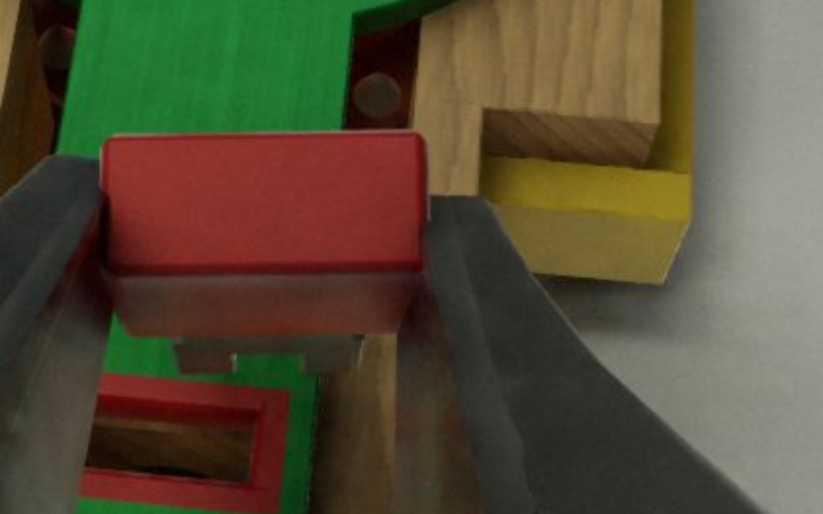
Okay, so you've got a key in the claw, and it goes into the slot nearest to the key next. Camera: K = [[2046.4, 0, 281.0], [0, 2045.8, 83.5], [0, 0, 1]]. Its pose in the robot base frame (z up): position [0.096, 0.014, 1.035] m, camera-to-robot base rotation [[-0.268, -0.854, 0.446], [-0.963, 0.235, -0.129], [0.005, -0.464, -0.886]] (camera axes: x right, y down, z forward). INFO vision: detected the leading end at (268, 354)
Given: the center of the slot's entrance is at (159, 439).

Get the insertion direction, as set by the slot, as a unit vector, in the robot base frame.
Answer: [0.00, 0.00, -1.00]
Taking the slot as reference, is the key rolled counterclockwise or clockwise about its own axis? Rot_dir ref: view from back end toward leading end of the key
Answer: Counterclockwise
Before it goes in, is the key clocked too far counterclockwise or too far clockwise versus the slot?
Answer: counterclockwise
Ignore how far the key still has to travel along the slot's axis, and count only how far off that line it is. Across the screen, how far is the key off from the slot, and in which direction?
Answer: 10.5 mm to the right
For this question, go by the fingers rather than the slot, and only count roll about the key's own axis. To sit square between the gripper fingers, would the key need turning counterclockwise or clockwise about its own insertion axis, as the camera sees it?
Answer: Clockwise
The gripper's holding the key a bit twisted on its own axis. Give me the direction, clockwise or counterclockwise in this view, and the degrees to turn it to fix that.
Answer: Clockwise, 7°
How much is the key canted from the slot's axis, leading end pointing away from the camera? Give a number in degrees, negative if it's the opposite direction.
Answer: 9
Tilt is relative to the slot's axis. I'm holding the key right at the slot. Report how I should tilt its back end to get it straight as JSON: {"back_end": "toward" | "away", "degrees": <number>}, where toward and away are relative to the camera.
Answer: {"back_end": "away", "degrees": 9}
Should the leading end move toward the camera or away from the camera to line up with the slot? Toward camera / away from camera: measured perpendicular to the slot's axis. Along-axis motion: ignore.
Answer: Toward
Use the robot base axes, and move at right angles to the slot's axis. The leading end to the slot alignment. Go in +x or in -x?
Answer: -x
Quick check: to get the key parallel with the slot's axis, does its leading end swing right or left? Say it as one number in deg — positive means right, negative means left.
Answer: -1
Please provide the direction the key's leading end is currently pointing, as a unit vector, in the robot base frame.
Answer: [0.15, -0.05, -0.99]
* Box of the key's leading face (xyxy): [188, 334, 348, 373]
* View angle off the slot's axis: 18 deg
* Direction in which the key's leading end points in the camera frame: [0.00, 0.32, 0.95]
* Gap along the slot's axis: 6.1 mm
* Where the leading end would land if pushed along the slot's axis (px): (268, 376)
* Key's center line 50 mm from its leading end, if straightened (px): (268, 100)
